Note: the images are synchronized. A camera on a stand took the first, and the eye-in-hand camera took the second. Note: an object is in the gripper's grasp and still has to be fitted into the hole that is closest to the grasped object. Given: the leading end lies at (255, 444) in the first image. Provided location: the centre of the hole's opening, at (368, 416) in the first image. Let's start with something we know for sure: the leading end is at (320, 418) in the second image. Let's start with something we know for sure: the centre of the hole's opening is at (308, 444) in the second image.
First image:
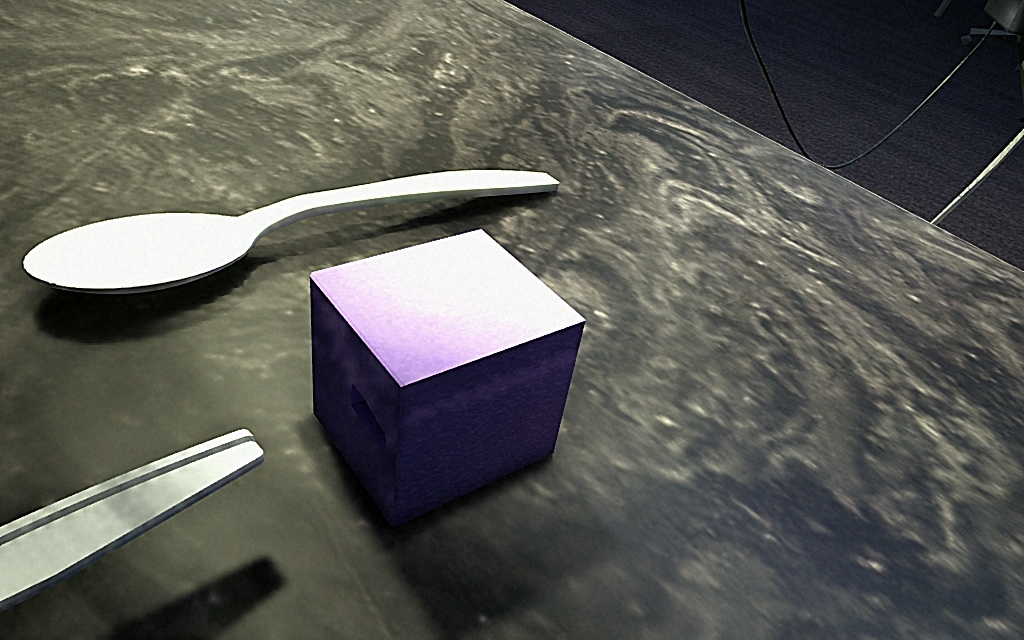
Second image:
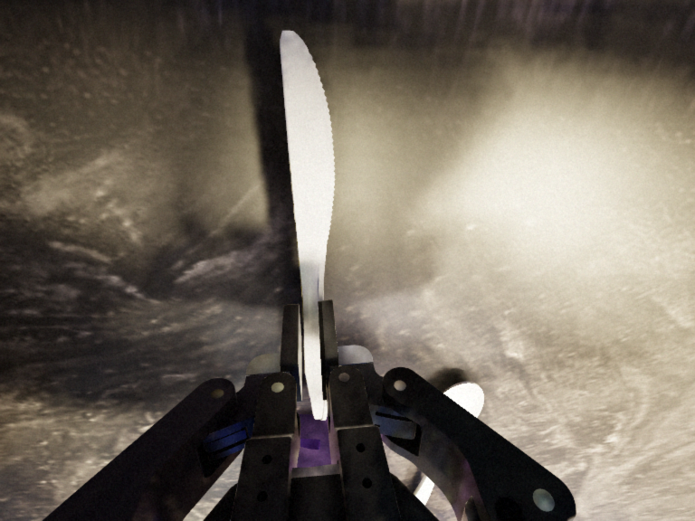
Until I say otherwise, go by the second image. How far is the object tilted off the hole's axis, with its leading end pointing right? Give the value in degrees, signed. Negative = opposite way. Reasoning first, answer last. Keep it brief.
Leading end at (320, 418)
50 mm back along its center line: (317, 347)
If it were straight, that would be at (332, 346)
The difference has a component of 14.7 px left
At about 2.1 px/mm, that's 14.7 / 2.1 = 7.0 mm
Its back end leans asin(7.0 / 50) = 8° that way, so its leading end points right
=> 8
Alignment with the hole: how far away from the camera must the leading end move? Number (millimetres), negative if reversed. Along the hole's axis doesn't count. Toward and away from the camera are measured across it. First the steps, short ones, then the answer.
The second image: leading end at (320, 418), hole at (308, 444)
The first image: leading end at (255, 444), hole at (368, 416)
Let g be the gap along the axis, d the offset away from the second image's camera, and s the offset to the right in the second image
s ≈ 4.2 mm
In the second image it looks 13.1 mm out along the axis: 0.59 g + 0.81 d - 0.01 s = 13.1
In the first image it looks 19.5 mm out along the axis: 0.94 g + 0.29 d + 0.18 s = 19.5
Solving: g = 19.3 mm, d = 2.2 mm
=> -2.2
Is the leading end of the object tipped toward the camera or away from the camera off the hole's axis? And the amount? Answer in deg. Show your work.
Leading end at (320, 418)
50 mm back along its center line: (317, 347)
If it were straight, that would be at (332, 346)
The difference has a component of 2.2 px toward the camera
At about 1.41 px/mm, that's 2.2 / 1.41 = 1.6 mm
Its back end leans asin(1.6 / 50) = 2° that way, so its leading end points away from the camera
=> Away, 2°
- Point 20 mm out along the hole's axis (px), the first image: (261, 456)
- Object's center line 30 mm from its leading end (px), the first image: (72, 532)
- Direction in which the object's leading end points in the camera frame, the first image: [0.71, -0.34, 0.62]
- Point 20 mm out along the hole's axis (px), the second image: (312, 419)
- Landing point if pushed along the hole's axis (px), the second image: (316, 441)
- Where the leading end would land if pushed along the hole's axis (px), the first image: (356, 407)
